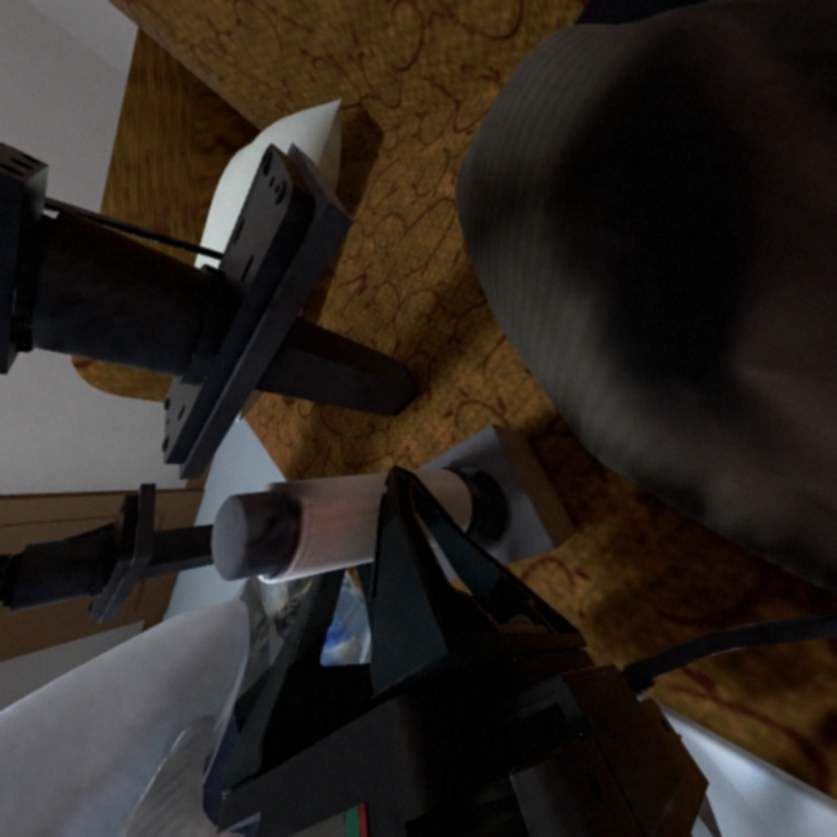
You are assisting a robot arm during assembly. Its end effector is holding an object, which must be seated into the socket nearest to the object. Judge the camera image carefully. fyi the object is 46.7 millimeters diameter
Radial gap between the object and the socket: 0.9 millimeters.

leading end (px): [447, 504]
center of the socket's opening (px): [469, 507]
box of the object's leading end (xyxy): [417, 467, 482, 543]
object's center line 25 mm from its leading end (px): [426, 507]
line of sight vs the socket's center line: 30 degrees
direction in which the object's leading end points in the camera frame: [0.57, 0.16, 0.80]
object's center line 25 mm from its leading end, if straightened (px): [423, 507]
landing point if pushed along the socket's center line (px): [449, 503]
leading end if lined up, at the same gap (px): [467, 508]
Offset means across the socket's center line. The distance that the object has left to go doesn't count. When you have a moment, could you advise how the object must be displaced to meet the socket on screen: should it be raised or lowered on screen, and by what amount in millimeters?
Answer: Lowered, 4.4 mm
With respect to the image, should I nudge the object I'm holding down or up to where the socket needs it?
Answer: down
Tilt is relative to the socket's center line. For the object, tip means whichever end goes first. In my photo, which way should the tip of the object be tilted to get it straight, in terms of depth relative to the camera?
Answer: Toward the camera
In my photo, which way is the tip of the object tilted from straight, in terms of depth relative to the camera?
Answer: Away from the camera
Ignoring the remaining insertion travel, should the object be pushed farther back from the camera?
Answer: No.
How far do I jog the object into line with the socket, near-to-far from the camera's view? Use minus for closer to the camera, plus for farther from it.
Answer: -13.7 mm
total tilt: 5 degrees
